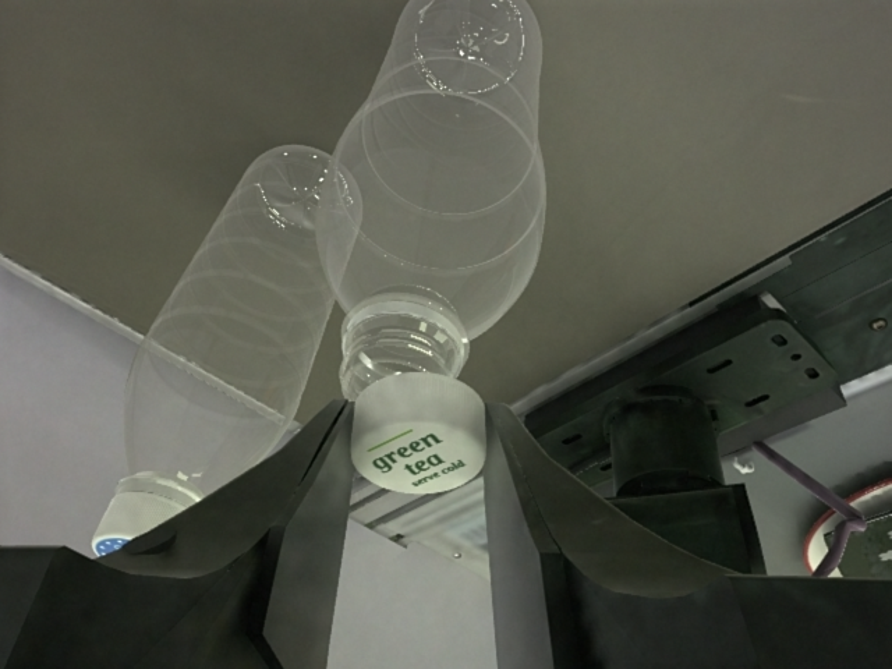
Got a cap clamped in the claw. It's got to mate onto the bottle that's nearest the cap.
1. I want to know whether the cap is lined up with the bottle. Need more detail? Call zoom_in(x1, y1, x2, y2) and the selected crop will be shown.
zoom_in(280, 230, 560, 510)
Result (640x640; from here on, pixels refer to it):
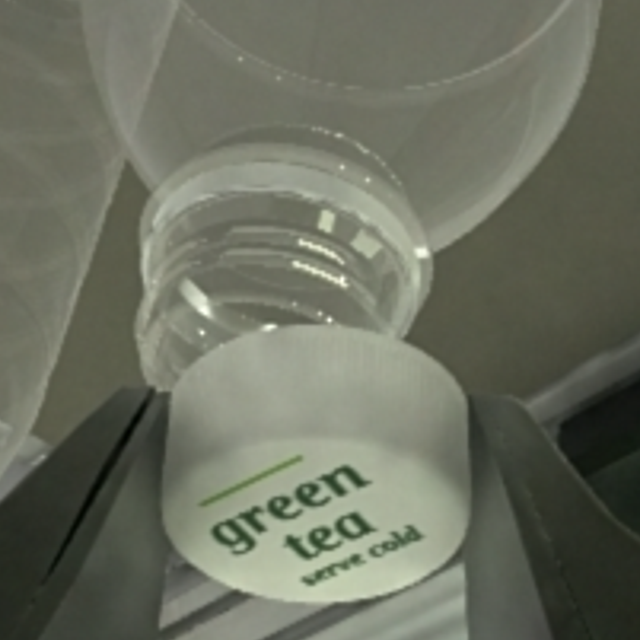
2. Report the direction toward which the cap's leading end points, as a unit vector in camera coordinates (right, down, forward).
[0.00, -0.72, 0.70]
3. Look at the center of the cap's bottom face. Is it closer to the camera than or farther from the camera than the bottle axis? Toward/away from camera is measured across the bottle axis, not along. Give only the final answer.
Farther
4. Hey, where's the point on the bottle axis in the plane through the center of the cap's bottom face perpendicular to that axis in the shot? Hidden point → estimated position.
(254, 400)
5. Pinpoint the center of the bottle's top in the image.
(259, 376)
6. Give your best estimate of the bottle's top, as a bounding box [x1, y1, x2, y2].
[140, 293, 380, 451]
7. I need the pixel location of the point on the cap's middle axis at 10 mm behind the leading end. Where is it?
(316, 505)
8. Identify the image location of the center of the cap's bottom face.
(318, 421)
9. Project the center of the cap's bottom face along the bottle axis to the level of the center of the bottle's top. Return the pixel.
(323, 398)
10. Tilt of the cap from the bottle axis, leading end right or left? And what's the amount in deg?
7 deg left
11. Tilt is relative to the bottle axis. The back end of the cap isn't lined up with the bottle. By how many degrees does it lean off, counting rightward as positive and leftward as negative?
+7°
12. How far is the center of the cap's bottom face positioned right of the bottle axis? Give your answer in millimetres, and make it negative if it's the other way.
+6.8
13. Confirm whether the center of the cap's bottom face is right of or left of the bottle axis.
Right
